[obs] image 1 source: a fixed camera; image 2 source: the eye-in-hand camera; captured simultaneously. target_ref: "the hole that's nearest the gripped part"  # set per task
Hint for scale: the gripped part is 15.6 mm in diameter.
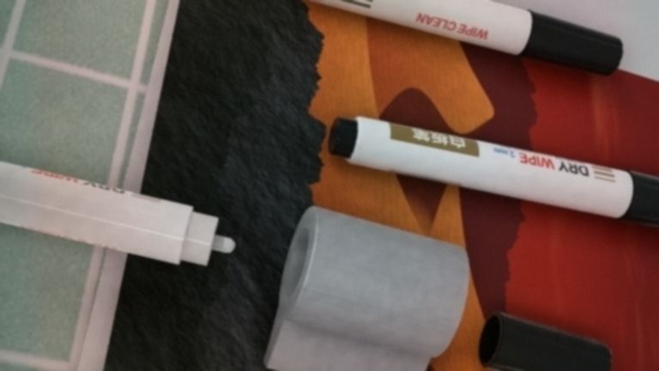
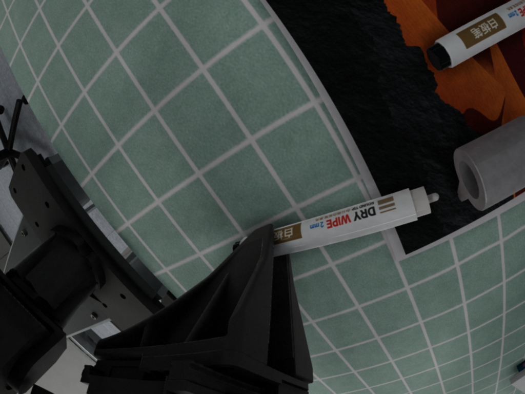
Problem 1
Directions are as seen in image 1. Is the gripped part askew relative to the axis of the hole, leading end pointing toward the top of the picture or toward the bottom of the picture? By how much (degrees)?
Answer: up, 1°
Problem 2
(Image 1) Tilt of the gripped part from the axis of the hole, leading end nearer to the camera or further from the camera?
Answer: nearer
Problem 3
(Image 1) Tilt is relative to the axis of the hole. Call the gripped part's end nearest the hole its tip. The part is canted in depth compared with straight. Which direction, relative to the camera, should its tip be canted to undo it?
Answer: Away from the camera
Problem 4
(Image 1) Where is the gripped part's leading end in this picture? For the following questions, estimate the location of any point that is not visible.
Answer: [234, 246]
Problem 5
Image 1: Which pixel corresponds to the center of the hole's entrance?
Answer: [297, 262]
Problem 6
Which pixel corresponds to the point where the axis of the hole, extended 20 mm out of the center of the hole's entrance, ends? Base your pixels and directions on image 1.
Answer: [225, 243]
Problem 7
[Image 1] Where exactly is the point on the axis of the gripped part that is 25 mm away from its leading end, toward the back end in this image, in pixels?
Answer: [142, 225]
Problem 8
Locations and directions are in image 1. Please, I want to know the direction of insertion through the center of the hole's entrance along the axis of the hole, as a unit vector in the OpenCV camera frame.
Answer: [0.94, 0.26, 0.21]
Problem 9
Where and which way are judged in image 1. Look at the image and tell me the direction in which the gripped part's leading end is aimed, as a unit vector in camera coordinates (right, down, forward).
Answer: [0.97, 0.23, 0.06]
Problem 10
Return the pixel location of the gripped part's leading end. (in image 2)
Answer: [438, 195]
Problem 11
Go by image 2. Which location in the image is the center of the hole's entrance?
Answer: [468, 180]
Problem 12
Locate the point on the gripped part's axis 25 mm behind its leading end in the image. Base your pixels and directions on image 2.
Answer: [390, 211]
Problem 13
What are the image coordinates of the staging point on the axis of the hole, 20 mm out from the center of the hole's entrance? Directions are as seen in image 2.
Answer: [434, 197]
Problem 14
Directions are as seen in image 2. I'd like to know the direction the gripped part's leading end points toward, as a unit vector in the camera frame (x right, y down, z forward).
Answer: [0.83, -0.29, -0.48]
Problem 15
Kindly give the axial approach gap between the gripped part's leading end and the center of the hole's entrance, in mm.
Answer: 17.5 mm
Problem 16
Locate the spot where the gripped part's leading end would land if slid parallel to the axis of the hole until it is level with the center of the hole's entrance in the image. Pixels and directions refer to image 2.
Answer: [469, 180]
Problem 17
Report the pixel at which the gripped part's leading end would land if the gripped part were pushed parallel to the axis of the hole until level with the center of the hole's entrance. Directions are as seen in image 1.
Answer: [297, 263]
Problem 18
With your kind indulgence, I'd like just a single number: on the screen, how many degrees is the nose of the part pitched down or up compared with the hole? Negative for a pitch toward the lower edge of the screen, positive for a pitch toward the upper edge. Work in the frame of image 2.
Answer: -7°
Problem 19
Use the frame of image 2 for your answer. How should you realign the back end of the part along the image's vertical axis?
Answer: Tilt it down
